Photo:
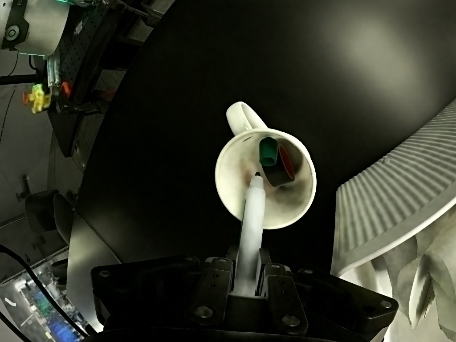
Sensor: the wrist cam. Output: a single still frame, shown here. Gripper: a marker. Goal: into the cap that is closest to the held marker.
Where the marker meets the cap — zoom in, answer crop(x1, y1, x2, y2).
crop(200, 120, 300, 220)
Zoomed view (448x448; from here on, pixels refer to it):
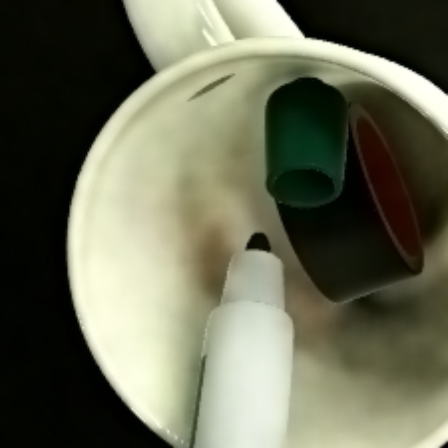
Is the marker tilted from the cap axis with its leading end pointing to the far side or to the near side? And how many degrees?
3° to the far side
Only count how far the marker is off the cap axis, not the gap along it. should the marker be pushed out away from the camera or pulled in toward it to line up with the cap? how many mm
pulled in toward the camera, 5.2 mm
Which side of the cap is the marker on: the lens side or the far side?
the far side
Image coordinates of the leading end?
(259, 235)
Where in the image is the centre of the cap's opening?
(303, 187)
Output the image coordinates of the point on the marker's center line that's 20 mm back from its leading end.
(251, 317)
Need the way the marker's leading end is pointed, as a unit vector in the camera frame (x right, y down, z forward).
[0.16, -0.81, 0.56]
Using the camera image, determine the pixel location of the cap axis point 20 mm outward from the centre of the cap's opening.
(297, 268)
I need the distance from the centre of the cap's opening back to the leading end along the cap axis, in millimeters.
9.9
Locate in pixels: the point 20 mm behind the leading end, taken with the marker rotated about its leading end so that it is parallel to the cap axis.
(249, 319)
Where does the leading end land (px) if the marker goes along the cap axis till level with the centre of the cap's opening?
(263, 197)
